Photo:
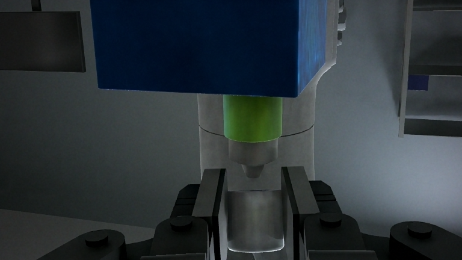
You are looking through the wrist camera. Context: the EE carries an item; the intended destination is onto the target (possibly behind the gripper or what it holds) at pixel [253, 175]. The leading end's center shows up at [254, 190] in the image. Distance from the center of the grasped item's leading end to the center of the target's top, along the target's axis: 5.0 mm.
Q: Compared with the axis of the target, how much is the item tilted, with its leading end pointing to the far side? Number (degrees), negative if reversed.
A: 22
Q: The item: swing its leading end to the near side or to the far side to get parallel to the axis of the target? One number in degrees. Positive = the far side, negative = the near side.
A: -22
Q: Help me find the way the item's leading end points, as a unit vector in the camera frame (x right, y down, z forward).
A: [-0.03, -0.99, 0.10]
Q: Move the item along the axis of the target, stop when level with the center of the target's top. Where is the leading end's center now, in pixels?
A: [253, 175]
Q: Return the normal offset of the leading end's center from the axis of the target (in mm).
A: 0.2
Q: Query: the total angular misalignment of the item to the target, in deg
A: 22
